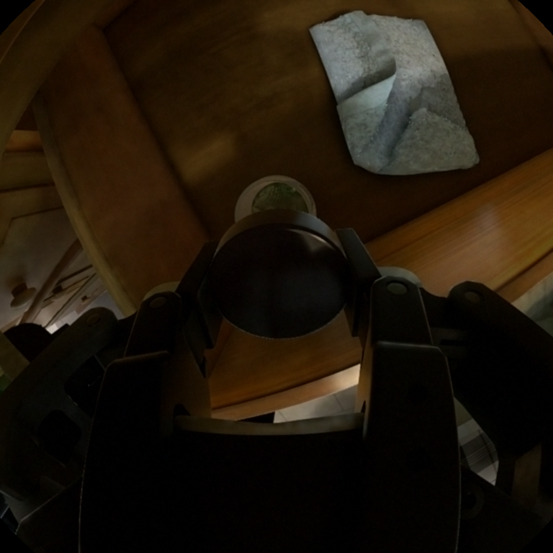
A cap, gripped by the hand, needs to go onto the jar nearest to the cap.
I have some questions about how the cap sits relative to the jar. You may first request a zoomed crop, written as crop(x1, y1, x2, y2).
crop(100, 140, 380, 420)
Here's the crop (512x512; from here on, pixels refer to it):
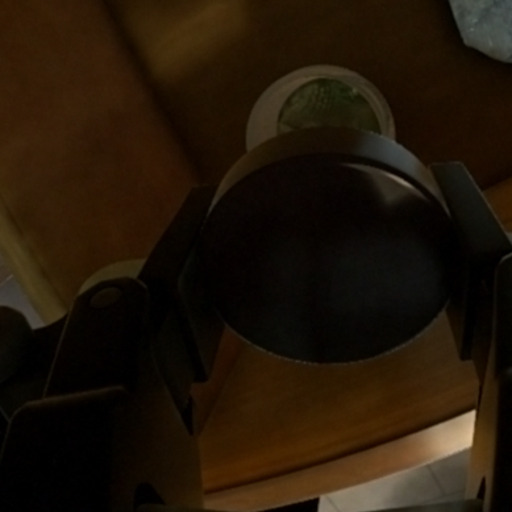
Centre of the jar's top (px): (316, 141)
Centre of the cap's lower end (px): (328, 238)
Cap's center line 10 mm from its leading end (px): (328, 271)
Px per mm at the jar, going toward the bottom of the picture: 3.8

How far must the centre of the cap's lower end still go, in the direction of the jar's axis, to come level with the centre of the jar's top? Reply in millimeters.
Hard to tell when looking along the axis: about 35 to 49 mm. A look from the side would help.
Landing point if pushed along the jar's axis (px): (343, 191)

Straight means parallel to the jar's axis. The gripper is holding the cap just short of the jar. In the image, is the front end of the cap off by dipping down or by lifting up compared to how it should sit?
up

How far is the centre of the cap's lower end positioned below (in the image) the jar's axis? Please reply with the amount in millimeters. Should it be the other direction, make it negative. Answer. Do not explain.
13.4

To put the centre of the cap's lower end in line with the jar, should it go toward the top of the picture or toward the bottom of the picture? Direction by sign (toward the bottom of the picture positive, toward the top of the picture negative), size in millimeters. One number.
-13.4

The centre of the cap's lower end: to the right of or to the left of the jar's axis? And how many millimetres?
Right, 7.0 mm

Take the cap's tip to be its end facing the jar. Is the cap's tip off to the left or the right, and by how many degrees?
The left, 5.1°

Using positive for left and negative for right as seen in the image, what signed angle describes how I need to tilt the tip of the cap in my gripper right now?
-5.1°
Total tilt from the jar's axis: 16.8°
